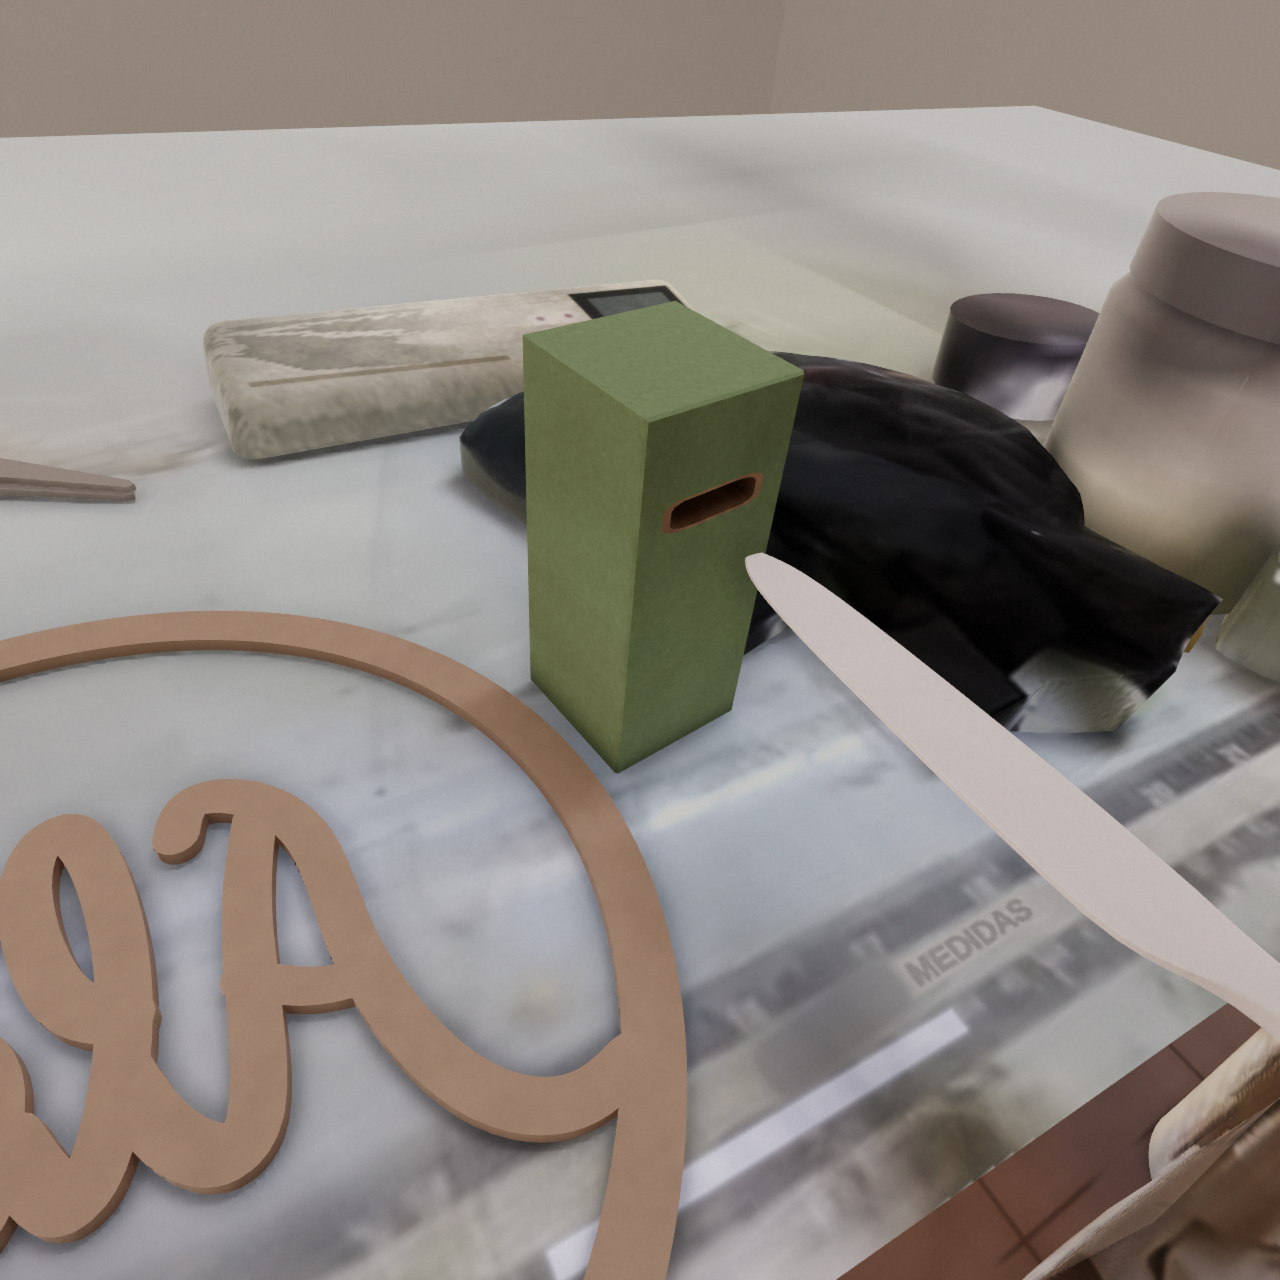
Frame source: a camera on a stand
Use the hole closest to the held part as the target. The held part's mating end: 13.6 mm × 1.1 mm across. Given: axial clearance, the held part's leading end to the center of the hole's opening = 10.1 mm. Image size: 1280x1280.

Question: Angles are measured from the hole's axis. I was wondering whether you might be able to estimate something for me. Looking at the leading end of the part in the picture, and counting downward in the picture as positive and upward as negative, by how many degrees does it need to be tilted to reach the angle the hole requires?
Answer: +4°

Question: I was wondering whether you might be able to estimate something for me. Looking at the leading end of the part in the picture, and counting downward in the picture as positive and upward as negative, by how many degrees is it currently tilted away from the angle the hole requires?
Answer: -4°

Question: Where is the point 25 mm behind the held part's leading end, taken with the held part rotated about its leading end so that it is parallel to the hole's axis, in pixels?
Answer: [876, 648]

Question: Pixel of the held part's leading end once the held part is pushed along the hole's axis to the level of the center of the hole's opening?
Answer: [711, 524]

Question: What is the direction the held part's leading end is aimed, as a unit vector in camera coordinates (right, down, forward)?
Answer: [-0.61, -0.64, 0.47]

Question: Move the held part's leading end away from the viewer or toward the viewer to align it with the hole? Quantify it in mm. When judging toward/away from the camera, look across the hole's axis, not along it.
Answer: 2.9 mm toward

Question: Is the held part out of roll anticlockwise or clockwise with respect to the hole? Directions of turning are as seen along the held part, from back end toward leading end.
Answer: clockwise

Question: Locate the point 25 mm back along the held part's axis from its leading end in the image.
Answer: [872, 661]

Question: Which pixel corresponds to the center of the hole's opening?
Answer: [714, 502]

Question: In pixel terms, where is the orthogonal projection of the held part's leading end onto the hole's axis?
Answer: [757, 534]

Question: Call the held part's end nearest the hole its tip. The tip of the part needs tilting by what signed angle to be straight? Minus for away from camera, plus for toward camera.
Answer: -5°

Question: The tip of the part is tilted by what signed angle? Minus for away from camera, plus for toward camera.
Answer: +5°

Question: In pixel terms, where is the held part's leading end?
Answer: [753, 556]

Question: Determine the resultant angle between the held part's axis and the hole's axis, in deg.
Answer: 7
